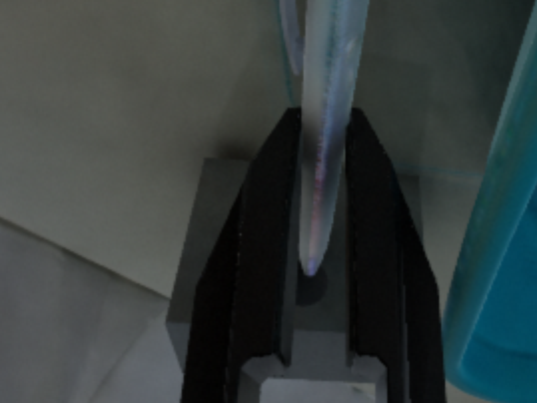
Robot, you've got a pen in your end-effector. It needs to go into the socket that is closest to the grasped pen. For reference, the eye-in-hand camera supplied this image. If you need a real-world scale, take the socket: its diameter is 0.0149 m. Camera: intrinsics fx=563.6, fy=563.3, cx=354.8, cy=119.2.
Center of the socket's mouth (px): (303, 282)
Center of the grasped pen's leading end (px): (309, 271)
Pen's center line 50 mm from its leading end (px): (320, 166)
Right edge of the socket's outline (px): (328, 285)
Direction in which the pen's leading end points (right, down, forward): [-0.11, 0.70, 0.71]
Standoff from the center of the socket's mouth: 2.2 mm
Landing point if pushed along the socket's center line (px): (309, 274)
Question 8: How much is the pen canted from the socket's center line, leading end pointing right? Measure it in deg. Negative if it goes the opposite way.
1
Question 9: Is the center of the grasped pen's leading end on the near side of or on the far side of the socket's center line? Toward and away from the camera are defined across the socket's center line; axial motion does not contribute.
Far side
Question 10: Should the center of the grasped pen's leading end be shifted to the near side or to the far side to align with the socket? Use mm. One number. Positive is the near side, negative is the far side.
2.7
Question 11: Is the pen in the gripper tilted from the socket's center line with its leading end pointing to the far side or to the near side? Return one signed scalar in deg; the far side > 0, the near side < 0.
-3
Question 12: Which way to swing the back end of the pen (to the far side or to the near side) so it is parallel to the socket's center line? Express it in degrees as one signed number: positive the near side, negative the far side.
3
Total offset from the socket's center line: 3.1 mm
